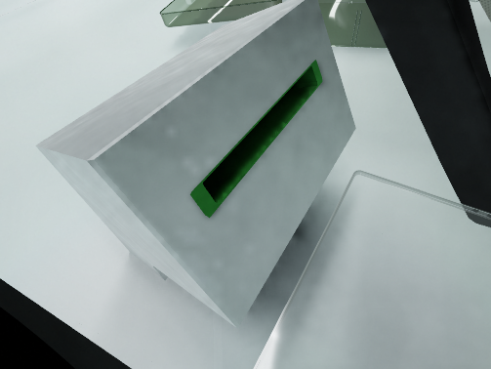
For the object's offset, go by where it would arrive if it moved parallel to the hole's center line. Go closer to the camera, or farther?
Farther.

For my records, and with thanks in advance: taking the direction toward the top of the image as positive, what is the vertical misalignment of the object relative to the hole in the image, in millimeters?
-29.6 mm

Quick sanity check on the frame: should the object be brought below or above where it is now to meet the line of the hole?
Above

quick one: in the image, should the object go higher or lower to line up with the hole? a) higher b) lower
a

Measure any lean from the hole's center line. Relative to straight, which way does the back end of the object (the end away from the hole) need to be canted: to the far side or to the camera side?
Camera side

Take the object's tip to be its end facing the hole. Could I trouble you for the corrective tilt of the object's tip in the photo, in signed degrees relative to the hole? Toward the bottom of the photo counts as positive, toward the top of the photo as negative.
+12°

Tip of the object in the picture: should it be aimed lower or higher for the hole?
lower
